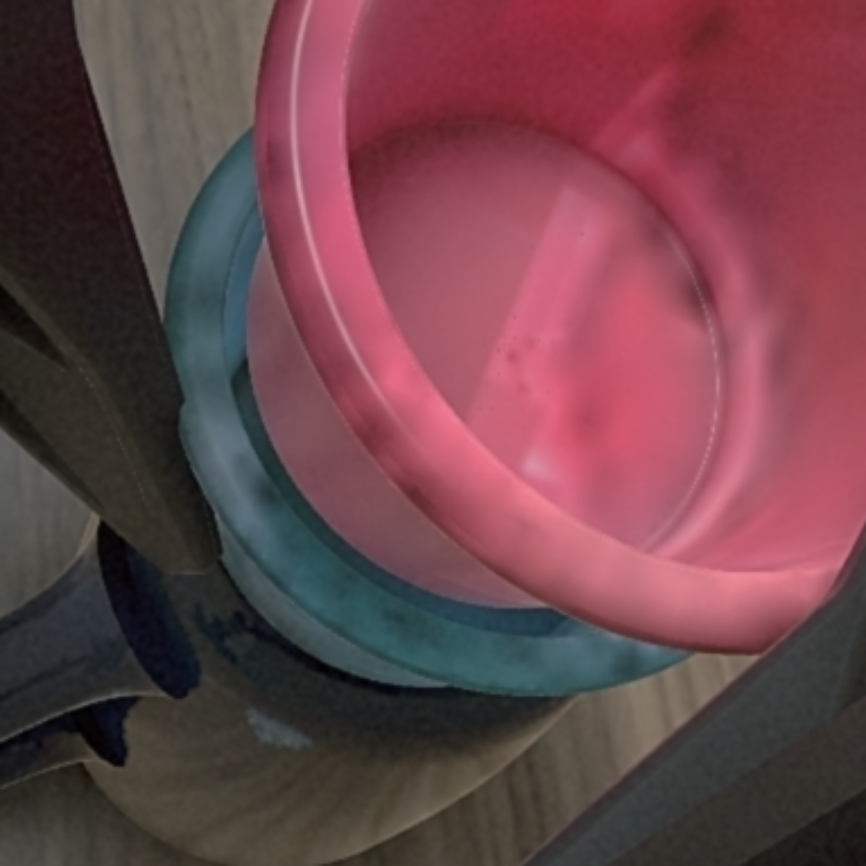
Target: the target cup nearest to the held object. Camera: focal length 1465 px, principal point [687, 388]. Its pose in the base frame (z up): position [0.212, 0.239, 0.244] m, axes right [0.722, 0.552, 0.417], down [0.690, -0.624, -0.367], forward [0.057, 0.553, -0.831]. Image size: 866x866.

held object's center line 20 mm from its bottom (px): [585, 292]
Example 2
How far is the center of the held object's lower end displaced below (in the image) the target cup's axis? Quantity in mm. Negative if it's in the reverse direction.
+4.8
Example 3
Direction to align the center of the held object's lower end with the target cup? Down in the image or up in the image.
up
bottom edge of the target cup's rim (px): [516, 636]
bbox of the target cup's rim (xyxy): [224, 87, 791, 632]
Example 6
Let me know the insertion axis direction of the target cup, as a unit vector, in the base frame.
[0.00, 0.00, -1.00]
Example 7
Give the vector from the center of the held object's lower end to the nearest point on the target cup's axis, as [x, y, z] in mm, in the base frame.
[1.0, 6.9, 0.0]
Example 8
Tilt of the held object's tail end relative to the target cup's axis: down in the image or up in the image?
down
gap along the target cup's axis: 6.5 mm
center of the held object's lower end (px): [503, 353]
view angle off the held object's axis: 27.8°
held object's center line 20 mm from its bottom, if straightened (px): [571, 269]
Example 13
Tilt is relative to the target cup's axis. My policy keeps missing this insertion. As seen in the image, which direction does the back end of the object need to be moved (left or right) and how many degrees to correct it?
Left, 4.3 degrees
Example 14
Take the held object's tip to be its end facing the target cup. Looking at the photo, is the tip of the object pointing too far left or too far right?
It's pointing too far left.
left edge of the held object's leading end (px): [245, 297]
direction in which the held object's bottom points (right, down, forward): [-0.48, 0.26, 0.84]
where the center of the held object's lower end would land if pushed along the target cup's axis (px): [484, 376]
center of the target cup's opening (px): [530, 344]
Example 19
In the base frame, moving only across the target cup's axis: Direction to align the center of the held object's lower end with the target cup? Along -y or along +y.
+y
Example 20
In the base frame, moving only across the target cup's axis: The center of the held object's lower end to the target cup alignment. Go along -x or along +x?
+x
